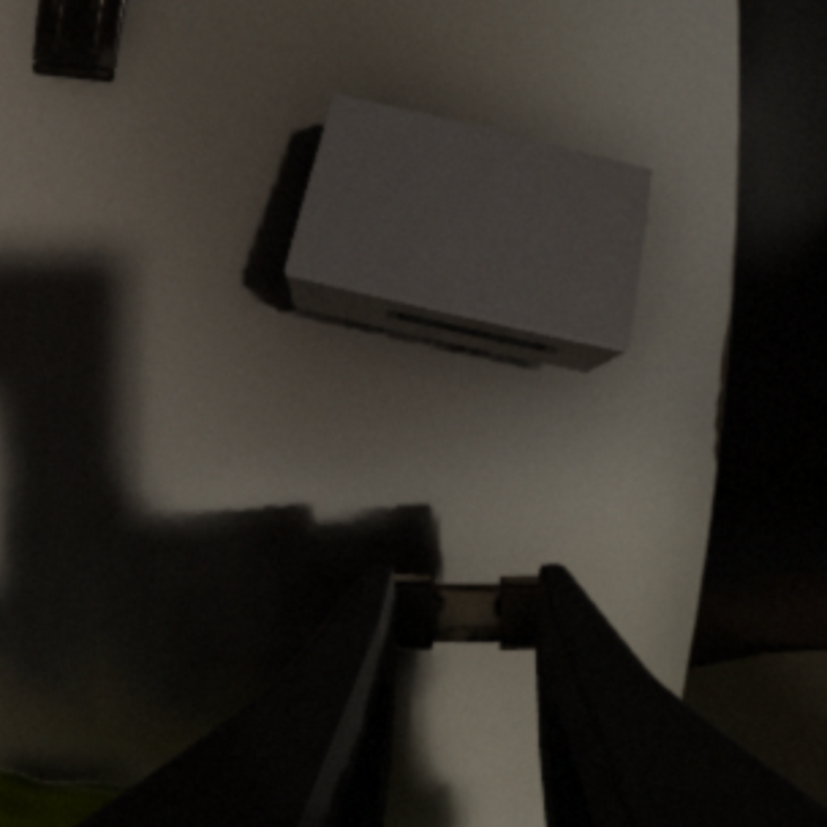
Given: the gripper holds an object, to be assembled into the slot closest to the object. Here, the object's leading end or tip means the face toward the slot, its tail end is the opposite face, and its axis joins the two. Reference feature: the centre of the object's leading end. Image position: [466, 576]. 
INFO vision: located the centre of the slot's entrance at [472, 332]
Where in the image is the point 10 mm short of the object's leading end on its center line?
[466, 646]
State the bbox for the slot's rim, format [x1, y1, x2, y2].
[397, 312, 548, 350]
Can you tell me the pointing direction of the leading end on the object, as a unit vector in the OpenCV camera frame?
[0.02, -0.87, 0.49]
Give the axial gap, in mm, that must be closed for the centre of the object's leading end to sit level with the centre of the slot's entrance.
33.8 mm
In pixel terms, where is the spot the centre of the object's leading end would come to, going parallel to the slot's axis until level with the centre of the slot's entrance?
[513, 344]
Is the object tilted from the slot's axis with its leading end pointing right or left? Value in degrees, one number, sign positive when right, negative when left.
-11
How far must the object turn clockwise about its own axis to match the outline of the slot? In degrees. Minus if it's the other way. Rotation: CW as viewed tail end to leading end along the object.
8
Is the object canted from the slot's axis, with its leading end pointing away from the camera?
yes
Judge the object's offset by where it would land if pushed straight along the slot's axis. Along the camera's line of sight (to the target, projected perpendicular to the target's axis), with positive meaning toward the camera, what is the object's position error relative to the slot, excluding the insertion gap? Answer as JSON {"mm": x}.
{"mm": -2.9}
